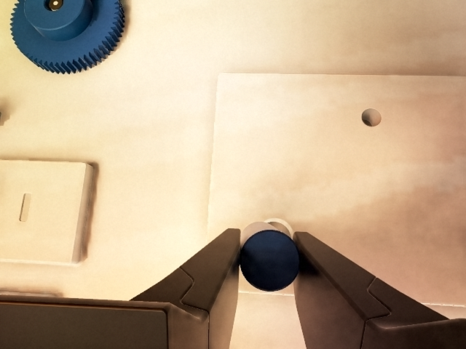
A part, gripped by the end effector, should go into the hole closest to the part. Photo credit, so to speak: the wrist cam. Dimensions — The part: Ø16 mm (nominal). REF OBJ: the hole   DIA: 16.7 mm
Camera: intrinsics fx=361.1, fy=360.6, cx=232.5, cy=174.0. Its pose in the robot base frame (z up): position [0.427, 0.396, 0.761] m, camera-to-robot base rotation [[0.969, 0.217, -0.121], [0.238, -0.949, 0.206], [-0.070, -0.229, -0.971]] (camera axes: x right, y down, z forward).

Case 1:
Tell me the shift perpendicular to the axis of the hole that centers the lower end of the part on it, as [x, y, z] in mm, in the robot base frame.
[5.9, 4.4, 0.0]
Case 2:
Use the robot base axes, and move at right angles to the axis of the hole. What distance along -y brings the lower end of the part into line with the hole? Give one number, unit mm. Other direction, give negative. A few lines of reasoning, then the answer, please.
Move right ≈ 6.8 mm, along [0.97, 0.24, 0.00]
Move toward the bottom of the picture ≈ -2.9 mm, along [0.24, -0.97, 0.00]
y: 6.8 × 0.24 + -2.9 × -0.97 = 4.4 mm
Final answer: -4.4
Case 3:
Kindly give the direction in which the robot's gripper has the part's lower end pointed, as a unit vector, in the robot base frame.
[-0.08, 0.13, -0.99]
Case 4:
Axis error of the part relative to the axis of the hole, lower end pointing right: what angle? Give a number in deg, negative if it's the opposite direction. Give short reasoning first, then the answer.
Lower end at (259, 241)
30 mm back along its center line: (265, 251)
If it were straight, that would be at (260, 237)
The difference has a component of 4.8 px right
At about 3.18 px/mm, that's 4.8 / 3.18 = 1.5 mm
Its top leans asin(1.5 / 30) = 3° that way, so its lower end points left
Final answer: -3
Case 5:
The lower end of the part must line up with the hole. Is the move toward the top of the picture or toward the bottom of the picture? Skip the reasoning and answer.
Up
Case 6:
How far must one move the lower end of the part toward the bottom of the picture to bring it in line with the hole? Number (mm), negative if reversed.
-2.9
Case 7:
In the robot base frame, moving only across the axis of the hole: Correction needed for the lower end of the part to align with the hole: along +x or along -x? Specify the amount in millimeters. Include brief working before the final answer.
Move right ≈ 6.8 mm, along [0.97, 0.24, 0.00]
Move toward the bottom of the picture ≈ -2.9 mm, along [0.24, -0.97, 0.00]
x: 6.8 × 0.97 + -2.9 × 0.24 = 5.9 mm
Final answer: +x, 5.9 mm
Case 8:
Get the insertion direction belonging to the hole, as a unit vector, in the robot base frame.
[0.00, 0.00, -1.00]
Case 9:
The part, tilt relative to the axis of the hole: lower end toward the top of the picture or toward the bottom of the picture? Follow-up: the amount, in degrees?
Up, 8°
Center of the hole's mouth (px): (274, 237)
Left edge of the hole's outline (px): (255, 237)
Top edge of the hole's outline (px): (274, 218)
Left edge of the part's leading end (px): (239, 242)
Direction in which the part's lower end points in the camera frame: [0.02, 0.09, 1.00]
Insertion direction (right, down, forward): [0.07, 0.23, 0.97]
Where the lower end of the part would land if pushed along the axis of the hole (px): (259, 243)
